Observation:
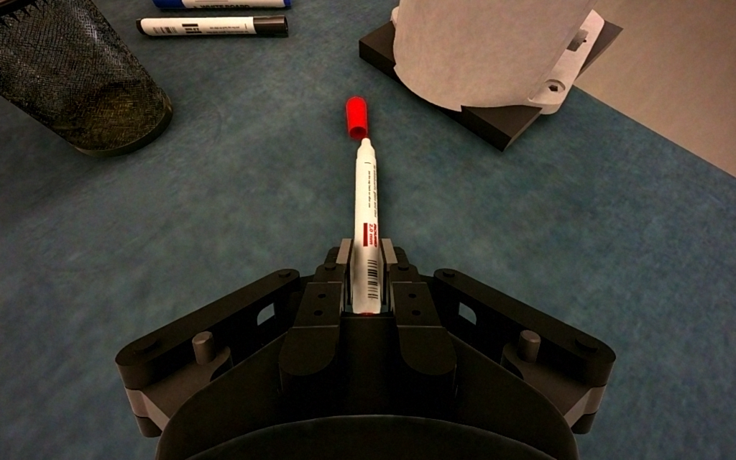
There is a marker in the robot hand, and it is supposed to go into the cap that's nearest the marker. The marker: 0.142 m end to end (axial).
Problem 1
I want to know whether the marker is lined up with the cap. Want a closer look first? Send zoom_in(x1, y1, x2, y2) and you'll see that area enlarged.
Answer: zoom_in(320, 70, 420, 170)
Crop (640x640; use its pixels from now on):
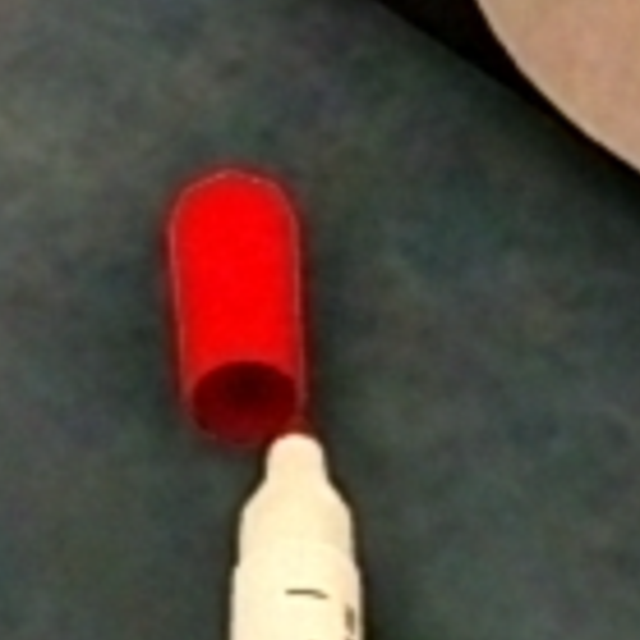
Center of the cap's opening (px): (245, 401)
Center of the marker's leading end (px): (295, 420)
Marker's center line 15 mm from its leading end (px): (296, 511)
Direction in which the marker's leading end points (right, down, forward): [-0.01, -0.88, 0.47]
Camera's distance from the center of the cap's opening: 23.5 cm
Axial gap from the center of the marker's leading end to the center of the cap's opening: 11.2 mm
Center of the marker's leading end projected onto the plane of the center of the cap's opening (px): (289, 352)
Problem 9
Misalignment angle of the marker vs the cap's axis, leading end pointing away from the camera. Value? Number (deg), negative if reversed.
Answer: +4
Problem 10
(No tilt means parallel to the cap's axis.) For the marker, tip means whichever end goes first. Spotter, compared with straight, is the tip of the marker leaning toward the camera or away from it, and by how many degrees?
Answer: Away from the camera, 4°
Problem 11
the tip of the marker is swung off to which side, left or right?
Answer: right
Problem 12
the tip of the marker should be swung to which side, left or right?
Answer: left
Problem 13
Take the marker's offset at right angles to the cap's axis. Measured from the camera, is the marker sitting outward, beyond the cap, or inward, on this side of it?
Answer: Inward
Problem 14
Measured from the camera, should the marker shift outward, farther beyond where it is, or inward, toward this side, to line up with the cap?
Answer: Outward
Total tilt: 5 degrees
